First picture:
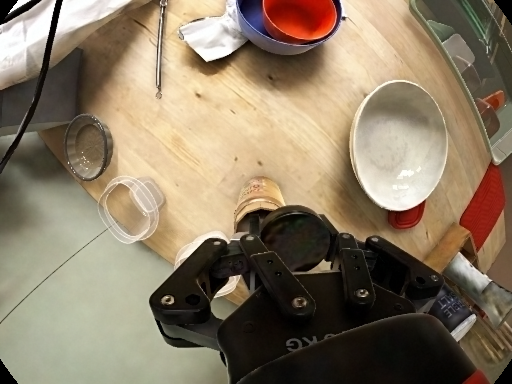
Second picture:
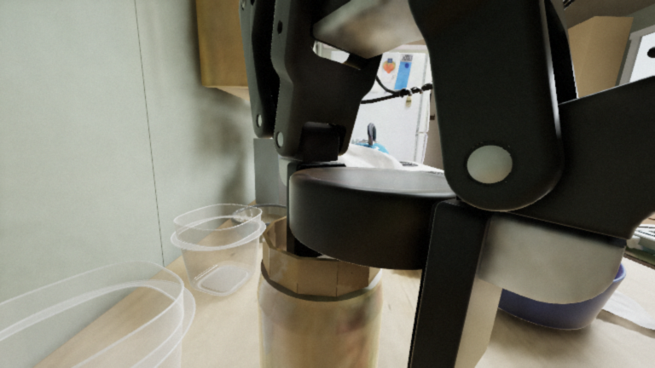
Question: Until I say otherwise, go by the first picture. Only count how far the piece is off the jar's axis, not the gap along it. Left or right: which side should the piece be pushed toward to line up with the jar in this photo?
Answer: left
